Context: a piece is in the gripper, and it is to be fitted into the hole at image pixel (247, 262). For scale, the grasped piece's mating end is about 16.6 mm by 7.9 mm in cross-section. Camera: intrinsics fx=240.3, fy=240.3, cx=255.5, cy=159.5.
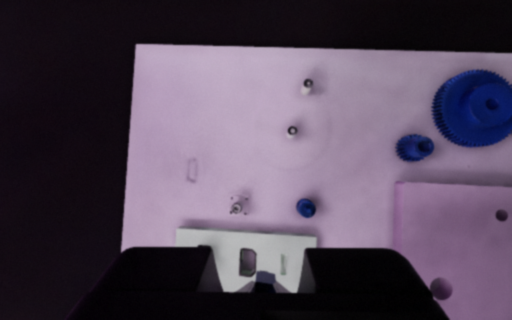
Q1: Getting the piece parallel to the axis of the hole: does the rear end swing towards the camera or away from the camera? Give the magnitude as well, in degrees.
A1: away, 4°

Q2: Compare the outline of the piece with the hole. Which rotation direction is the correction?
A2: Counterclockwise

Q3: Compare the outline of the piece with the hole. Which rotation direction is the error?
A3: Clockwise
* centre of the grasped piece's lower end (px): (263,283)
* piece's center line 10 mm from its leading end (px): (263,290)
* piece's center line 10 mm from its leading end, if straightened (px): (263,291)
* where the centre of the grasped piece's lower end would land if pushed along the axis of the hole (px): (264,264)
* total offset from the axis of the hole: 0.014 m
